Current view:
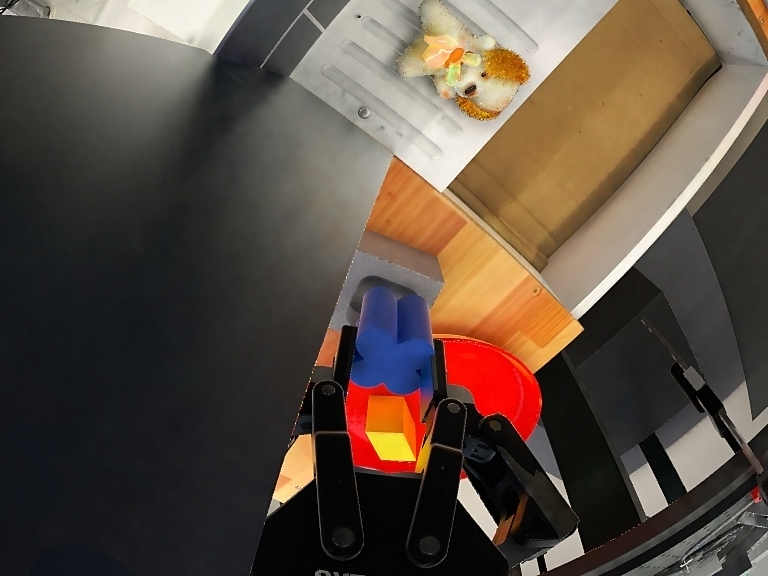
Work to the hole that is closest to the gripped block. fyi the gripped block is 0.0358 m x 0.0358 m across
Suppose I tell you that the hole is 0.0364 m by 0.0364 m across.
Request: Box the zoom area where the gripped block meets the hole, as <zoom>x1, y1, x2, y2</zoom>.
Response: <zoom>280, 210, 460, 390</zoom>
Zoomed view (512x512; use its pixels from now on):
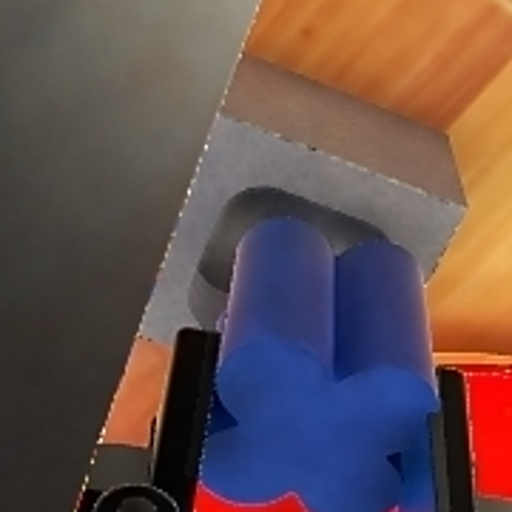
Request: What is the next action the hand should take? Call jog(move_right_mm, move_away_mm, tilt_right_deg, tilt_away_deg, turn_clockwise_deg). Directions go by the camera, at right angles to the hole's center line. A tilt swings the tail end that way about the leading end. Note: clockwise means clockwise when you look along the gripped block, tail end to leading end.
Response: jog(-5.7, 0.7, 1, -1, 7)
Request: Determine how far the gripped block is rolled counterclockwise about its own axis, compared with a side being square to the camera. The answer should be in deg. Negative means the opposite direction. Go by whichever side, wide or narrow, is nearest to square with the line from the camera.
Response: -14
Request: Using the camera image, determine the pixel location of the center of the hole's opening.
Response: [289, 280]
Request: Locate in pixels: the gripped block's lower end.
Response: [317, 307]
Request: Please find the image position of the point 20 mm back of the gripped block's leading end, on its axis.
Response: [315, 370]
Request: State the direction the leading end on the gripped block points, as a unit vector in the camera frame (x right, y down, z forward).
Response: [0.03, -0.48, 0.87]
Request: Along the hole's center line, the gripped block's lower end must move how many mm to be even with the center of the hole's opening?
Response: 11.1 mm
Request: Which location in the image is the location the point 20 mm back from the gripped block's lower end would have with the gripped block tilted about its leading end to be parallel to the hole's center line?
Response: [317, 368]
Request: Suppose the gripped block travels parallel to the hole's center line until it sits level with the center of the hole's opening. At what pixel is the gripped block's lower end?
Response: [317, 278]
